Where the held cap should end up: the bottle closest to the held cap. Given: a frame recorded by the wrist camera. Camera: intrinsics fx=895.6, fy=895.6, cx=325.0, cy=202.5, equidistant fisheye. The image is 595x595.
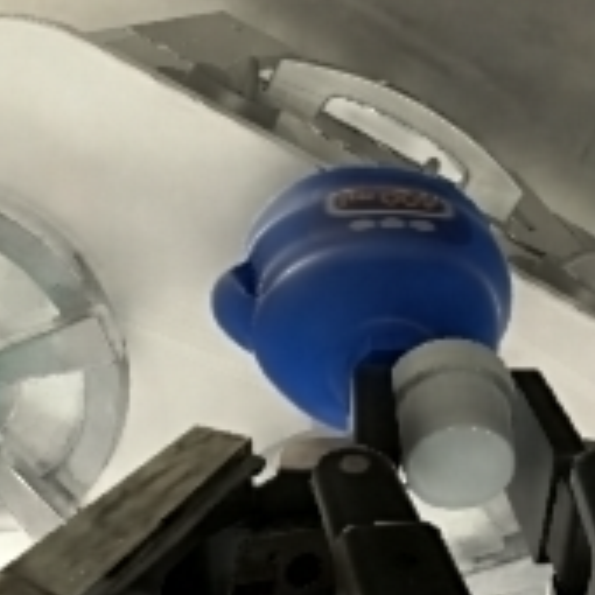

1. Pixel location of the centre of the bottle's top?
[392, 392]

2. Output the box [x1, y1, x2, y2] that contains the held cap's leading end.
[383, 337, 512, 444]

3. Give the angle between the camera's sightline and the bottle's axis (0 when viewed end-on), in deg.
26 deg

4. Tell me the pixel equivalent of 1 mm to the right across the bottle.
5.1

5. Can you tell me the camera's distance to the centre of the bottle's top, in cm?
17.9 cm

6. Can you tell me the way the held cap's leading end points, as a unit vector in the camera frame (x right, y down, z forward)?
[0.04, -0.37, 0.93]

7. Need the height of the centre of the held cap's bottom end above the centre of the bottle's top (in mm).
6.3 mm

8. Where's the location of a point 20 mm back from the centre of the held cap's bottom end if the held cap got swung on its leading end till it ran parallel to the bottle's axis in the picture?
[459, 443]

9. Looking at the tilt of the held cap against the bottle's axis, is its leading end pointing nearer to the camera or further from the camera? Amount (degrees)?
Nearer, 8 deg

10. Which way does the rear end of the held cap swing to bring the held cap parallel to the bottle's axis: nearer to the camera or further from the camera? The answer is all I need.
Nearer

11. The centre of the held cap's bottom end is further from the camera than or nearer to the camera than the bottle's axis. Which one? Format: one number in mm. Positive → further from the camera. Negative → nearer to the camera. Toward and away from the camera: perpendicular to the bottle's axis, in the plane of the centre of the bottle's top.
-0.9

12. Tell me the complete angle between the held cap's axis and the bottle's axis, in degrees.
9 deg
